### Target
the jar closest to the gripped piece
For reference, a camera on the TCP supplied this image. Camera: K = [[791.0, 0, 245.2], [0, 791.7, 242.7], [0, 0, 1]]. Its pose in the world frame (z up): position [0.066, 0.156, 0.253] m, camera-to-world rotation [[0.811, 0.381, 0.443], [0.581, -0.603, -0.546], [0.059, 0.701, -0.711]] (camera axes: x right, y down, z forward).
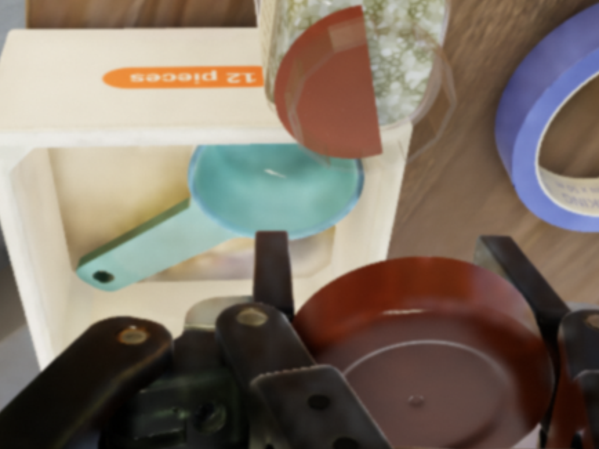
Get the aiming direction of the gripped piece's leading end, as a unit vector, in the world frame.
[0.12, -0.05, -0.99]
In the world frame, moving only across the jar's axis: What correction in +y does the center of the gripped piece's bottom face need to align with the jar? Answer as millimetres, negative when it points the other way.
7.5
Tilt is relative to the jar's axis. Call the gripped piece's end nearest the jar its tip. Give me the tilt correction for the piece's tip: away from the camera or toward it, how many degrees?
Toward the camera, 7°
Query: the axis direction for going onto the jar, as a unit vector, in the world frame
[0.00, 0.00, -1.00]
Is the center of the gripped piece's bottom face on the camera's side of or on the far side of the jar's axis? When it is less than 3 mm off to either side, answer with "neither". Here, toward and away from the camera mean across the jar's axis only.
Far side
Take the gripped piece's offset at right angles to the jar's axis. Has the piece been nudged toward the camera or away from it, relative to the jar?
Away from it
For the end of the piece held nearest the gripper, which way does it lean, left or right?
left
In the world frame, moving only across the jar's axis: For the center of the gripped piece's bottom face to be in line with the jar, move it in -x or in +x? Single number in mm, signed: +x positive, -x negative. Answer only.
0.0
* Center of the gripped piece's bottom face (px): (406, 352)
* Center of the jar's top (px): (371, 110)
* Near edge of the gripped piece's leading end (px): (379, 259)
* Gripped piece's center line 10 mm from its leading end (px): (415, 395)
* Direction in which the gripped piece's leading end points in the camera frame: [0.01, -0.62, 0.79]
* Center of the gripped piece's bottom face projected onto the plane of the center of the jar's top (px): (350, 132)
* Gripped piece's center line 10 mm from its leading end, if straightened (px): (418, 399)
